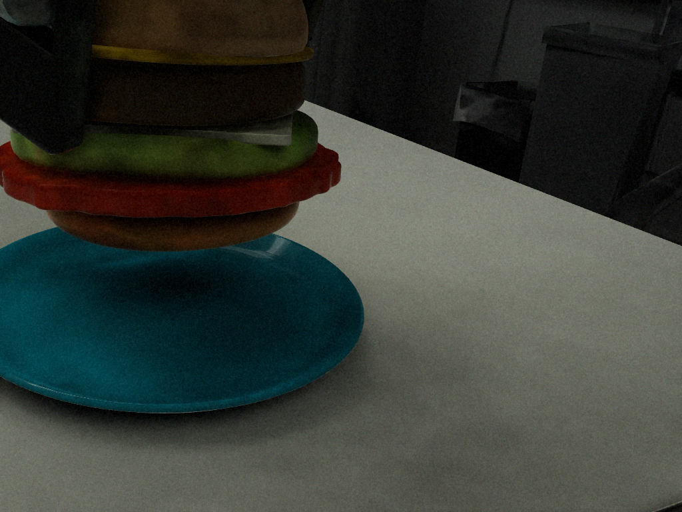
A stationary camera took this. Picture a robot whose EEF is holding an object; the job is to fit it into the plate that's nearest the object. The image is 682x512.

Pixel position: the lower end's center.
(175, 213)
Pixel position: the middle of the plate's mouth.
(171, 291)
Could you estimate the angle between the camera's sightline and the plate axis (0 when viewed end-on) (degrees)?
62 deg
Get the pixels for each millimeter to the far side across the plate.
1.8
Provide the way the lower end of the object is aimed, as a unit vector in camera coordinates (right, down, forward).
[-0.06, 0.93, 0.35]
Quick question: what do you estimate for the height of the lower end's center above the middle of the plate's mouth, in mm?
19 mm
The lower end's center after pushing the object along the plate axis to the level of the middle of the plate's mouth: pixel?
(172, 280)
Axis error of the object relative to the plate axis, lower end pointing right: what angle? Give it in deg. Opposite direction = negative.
4
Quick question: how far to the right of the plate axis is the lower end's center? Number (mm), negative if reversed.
0
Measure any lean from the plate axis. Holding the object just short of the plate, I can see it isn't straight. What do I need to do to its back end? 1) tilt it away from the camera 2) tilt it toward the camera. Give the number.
2
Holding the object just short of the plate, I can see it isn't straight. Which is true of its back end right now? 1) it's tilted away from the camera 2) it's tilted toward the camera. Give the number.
1
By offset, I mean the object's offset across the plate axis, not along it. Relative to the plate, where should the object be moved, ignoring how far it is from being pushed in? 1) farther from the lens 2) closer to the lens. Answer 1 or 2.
2
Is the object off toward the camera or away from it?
away
